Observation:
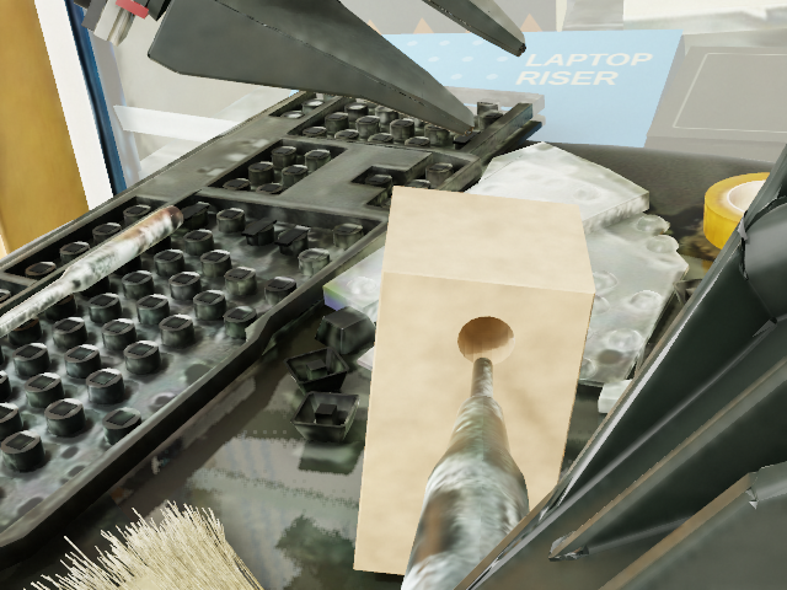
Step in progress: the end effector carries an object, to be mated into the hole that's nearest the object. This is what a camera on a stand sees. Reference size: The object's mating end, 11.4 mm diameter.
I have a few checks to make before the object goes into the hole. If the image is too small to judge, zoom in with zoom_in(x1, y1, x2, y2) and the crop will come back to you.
zoom_in(380, 220, 640, 480)
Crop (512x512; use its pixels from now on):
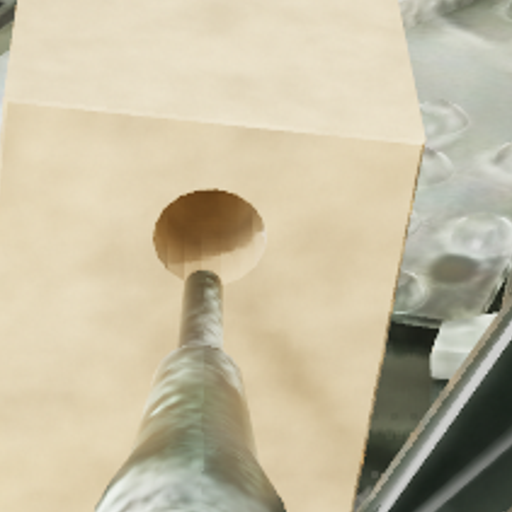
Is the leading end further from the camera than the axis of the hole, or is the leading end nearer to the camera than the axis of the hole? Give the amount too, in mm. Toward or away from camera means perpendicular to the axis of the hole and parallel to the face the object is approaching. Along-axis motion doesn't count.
0.8 mm further
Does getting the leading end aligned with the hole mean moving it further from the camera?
no
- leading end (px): (203, 287)
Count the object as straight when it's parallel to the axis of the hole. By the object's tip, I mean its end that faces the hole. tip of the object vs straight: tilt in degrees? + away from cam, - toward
+7°
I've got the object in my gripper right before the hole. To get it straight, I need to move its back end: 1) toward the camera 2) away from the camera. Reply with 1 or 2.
2
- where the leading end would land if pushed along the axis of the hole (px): (202, 244)
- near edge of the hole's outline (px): (208, 188)
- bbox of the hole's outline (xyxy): [153, 189, 265, 285]
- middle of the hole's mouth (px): (209, 237)
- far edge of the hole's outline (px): (210, 286)
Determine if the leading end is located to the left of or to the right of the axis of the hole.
left
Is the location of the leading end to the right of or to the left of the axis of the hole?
left
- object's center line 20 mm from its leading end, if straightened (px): (205, 389)
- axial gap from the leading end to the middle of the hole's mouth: 9.4 mm
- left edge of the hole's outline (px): (152, 239)
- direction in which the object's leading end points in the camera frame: [0.09, -0.37, 0.92]
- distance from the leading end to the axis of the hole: 1.2 mm
